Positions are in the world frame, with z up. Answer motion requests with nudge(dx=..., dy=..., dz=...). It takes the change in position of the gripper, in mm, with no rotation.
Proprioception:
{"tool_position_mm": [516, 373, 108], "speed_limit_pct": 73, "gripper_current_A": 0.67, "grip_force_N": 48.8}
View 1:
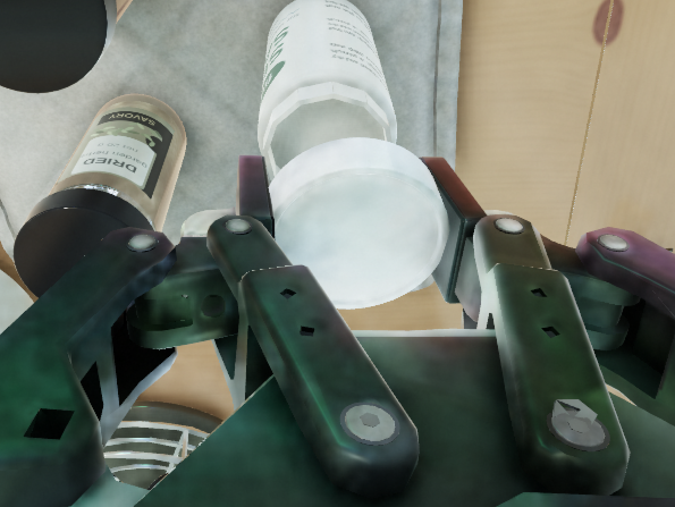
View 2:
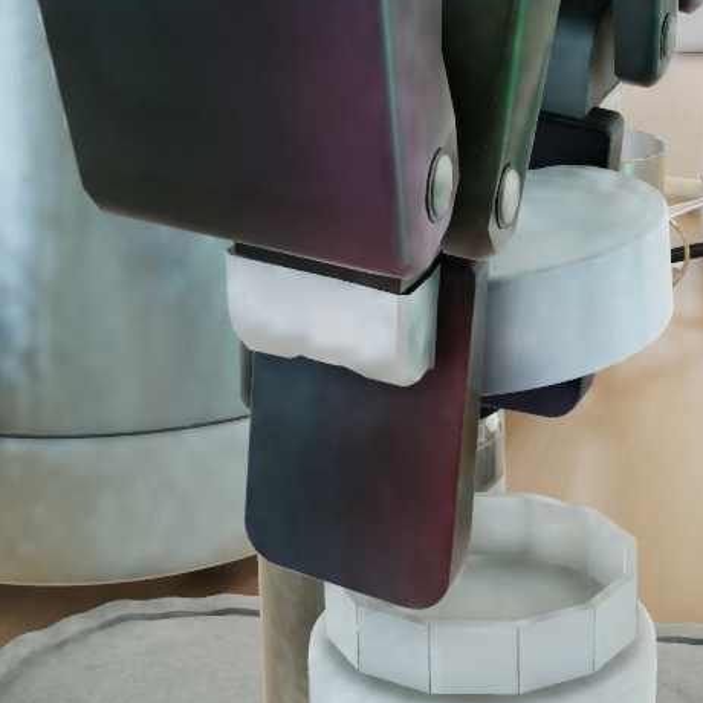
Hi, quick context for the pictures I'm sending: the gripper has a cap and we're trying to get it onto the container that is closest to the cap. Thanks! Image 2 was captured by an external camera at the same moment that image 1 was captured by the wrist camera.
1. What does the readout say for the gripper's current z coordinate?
108 mm

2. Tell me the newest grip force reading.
48.8 N

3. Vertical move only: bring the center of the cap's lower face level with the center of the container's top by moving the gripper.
nudge(dx=0, dy=0, dz=-29)
